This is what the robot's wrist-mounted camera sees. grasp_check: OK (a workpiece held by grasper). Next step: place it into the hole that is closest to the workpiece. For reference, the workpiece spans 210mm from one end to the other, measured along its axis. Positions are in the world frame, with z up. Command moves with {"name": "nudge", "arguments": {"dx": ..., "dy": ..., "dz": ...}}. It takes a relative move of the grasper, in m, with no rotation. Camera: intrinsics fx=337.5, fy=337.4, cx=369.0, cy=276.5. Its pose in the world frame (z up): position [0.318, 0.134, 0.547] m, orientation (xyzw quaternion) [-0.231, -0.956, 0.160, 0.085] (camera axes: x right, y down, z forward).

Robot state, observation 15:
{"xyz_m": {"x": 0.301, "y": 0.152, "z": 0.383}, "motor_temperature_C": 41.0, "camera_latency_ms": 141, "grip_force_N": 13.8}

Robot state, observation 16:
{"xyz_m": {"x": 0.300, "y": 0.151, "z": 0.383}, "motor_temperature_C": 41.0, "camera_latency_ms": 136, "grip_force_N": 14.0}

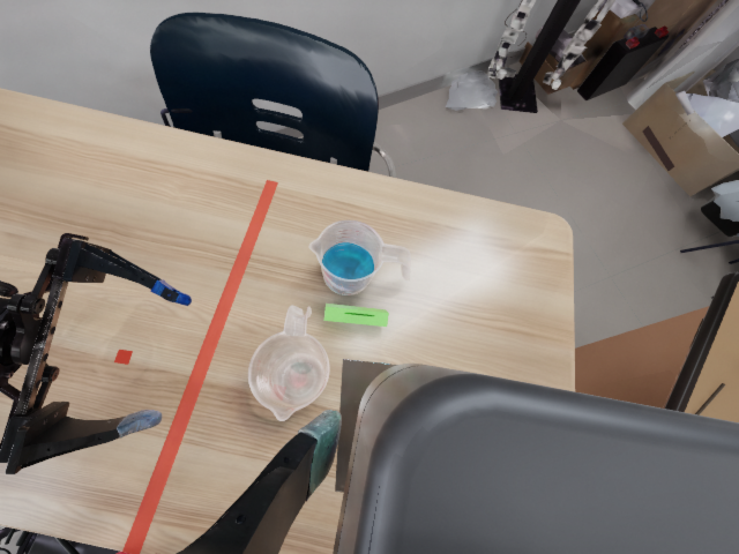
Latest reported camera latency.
136 ms

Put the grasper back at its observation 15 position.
{"name": "nudge", "arguments": {"dx": 0.001, "dy": 0.001, "dz": 0.000}}

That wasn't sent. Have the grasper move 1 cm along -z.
{"name": "nudge", "arguments": {"dx": 0.000, "dy": 0.000, "dz": -0.010}}
